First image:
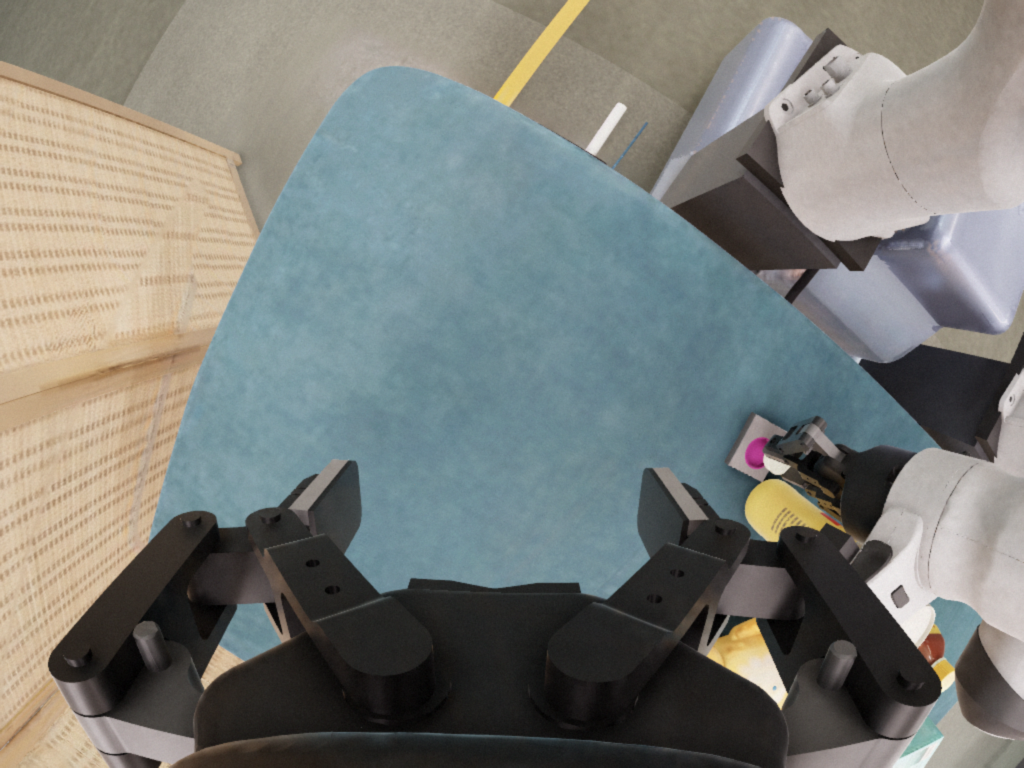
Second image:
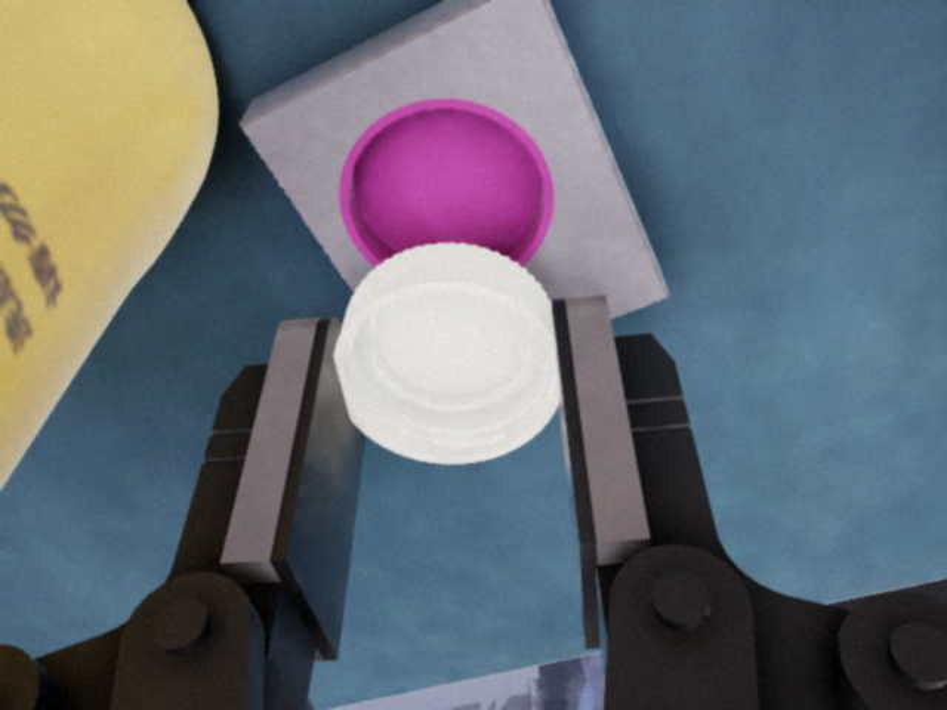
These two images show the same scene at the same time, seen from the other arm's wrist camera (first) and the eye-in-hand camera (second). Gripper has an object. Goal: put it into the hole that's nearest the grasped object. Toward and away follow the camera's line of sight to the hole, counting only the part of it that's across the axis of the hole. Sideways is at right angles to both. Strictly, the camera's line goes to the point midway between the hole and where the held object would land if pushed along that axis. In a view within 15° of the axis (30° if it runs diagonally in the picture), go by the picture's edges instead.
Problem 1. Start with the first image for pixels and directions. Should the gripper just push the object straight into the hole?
No. Move the object 6.7 mm down in the image and 1.1 mm towards the camera. Then push it straight in.
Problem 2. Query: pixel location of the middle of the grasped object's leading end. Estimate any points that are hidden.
[775, 456]
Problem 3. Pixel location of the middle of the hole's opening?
[759, 453]
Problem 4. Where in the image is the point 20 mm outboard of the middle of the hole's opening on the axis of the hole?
[768, 459]
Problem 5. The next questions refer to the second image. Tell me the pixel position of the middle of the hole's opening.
[446, 203]
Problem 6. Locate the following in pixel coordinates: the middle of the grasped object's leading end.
[451, 331]
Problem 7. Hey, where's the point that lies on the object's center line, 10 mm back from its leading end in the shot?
[448, 376]
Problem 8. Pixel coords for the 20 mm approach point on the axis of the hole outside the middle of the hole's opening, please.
[442, 269]
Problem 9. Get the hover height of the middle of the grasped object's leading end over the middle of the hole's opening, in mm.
25.3 mm
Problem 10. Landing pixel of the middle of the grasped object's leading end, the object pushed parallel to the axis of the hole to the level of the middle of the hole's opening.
[455, 240]
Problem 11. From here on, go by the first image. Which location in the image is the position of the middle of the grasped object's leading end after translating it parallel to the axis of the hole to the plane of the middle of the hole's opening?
[763, 448]
